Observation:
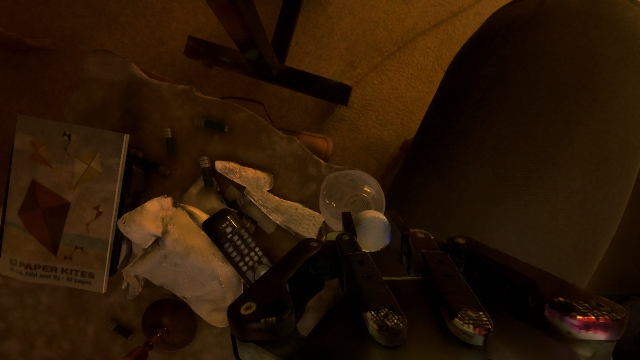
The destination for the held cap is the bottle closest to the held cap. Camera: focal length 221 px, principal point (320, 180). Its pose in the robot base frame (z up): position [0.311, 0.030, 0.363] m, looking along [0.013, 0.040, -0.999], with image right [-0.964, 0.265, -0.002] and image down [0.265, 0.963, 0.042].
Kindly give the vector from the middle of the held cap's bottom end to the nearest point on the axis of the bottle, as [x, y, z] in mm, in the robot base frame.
[2.0, -12.0, 0.0]

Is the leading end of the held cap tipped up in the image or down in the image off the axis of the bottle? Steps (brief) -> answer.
Leading end at (369, 228)
10 mm back along its center line: (371, 234)
If it were straight, that would be at (372, 231)
The difference has a component of 3.1 px down in the image
At about 1.4 px/mm, that's 3.1 / 1.4 = 2.2 mm
Its tail end leans asin(2.2 / 10) = 13° that way, so its leading end points up in the image
Answer: up

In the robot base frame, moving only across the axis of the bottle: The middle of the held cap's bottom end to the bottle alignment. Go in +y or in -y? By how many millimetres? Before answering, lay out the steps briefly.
Move right ≈ -5.1 mm, along [-0.96, 0.27, 0.00]
Move down in the image ≈ -11.0 mm, along [0.27, 0.96, 0.00]
y: -5.1 × 0.27 + -11.0 × 0.96 = -11.9 mm
Answer: -y, 11.9 mm

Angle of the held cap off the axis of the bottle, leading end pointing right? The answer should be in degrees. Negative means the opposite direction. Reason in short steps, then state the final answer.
Leading end at (369, 228)
10 mm back along its center line: (371, 234)
If it were straight, that would be at (372, 231)
The difference has a component of 0.3 px left
At about 1.42 px/mm, that's 0.3 / 1.42 = 0.2 mm
Its tail end leans asin(0.2 / 10) = 1° that way, so its leading end points right
Answer: 1

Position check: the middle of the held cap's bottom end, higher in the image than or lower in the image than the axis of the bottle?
lower

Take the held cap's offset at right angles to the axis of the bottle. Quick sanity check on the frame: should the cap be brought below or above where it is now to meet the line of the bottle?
Above
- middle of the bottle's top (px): (360, 211)
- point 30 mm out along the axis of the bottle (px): (368, 219)
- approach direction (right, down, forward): [0.00, -0.04, 1.00]
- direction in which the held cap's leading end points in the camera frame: [0.02, -0.26, 0.97]

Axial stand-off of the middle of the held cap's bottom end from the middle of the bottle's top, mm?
Hard to tell from nearly end-on: about 0 to 19 mm. A side view would settle it.
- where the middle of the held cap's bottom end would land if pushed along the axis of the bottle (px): (366, 224)
